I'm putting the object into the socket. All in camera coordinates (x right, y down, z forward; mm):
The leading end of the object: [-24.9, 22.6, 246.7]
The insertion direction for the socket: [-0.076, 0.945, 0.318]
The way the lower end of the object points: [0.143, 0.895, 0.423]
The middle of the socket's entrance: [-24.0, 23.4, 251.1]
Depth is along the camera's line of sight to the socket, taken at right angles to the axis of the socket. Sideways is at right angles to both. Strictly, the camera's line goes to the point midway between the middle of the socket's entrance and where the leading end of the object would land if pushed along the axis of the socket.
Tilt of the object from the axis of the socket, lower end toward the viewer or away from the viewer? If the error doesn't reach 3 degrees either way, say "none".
away

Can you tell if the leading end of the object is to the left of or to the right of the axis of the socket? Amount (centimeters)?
left, 0.1 cm

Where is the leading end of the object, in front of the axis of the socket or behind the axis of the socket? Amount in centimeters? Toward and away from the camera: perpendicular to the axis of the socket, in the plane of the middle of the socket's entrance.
in front, 0.4 cm

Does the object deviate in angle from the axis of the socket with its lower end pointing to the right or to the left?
right
